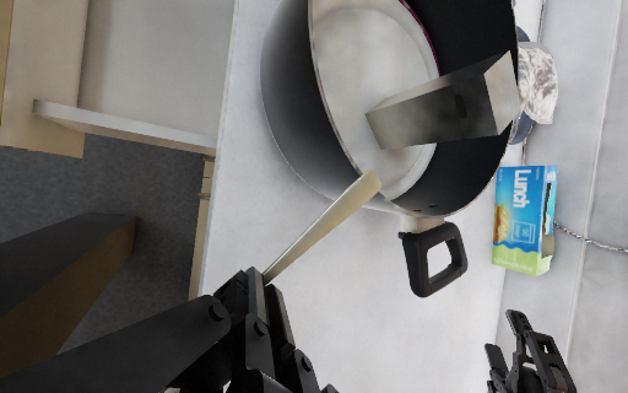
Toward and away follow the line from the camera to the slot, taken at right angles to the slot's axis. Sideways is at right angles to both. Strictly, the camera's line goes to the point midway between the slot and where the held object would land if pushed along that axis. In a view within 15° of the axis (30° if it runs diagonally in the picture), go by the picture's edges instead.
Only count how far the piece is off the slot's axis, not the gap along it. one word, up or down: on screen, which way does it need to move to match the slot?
down

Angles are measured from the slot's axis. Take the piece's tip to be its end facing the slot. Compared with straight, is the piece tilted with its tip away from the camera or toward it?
It's tilted with its tip toward the camera.

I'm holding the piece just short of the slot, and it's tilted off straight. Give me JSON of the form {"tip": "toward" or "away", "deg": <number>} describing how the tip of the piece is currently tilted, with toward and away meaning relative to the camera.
{"tip": "toward", "deg": 13}

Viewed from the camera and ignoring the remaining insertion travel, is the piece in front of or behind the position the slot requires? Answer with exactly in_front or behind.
behind
